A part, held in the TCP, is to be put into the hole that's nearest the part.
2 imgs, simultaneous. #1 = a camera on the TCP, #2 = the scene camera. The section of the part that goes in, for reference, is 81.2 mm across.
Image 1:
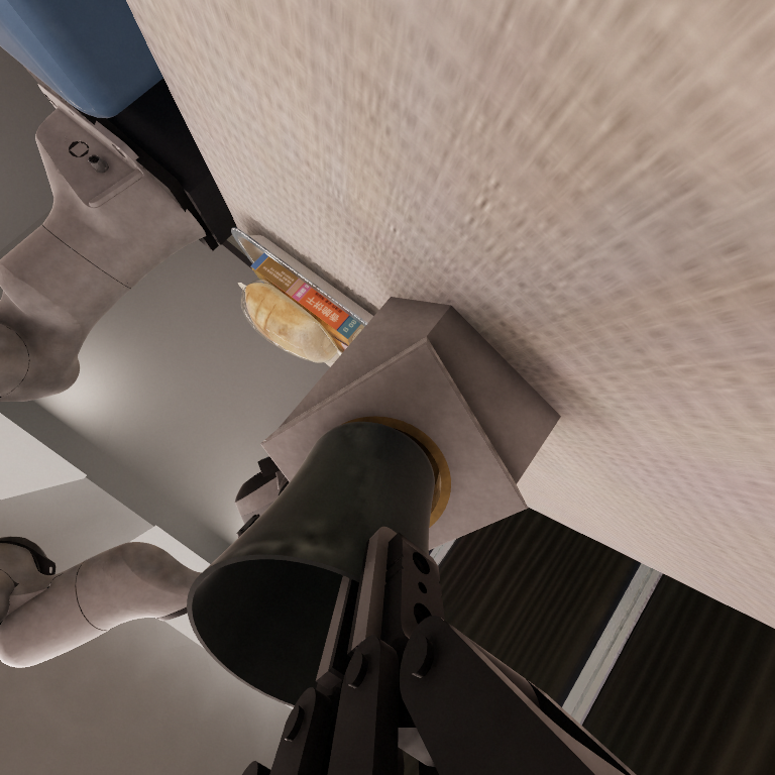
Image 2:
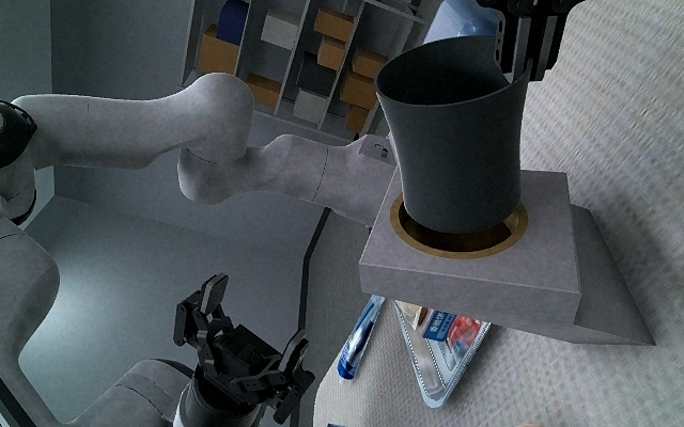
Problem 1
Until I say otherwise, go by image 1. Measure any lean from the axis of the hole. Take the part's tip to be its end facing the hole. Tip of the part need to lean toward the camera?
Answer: No
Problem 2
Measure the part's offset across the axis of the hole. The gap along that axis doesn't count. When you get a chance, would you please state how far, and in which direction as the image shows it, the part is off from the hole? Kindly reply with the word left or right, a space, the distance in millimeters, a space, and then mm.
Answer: left 6.7 mm
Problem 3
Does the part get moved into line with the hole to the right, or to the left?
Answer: right
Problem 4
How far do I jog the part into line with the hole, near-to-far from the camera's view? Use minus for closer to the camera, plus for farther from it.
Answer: +8.2 mm
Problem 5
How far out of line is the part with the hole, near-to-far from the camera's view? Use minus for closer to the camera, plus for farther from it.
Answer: -8.2 mm
